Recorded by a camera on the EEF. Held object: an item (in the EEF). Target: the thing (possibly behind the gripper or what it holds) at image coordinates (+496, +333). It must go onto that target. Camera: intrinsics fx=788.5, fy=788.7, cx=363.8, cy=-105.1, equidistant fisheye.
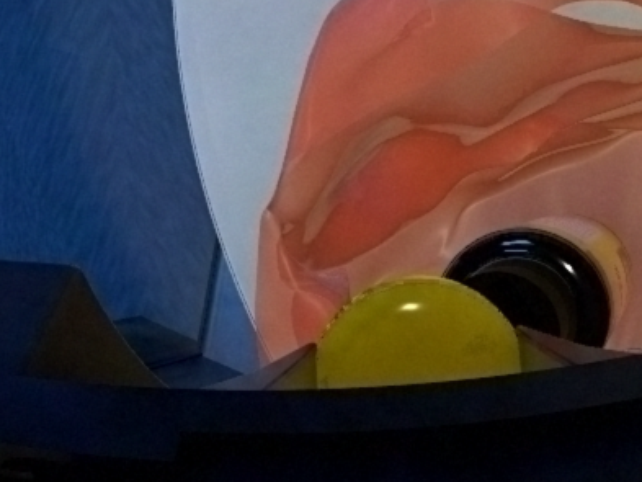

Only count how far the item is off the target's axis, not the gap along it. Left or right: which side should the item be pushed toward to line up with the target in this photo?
right
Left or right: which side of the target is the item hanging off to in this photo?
left
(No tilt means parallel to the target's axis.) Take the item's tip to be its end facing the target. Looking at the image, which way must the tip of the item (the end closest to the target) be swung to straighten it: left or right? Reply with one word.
right
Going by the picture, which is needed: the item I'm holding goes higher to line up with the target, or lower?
higher
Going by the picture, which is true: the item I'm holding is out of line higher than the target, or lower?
lower
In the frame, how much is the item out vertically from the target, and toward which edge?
1 mm, toward the bottom edge
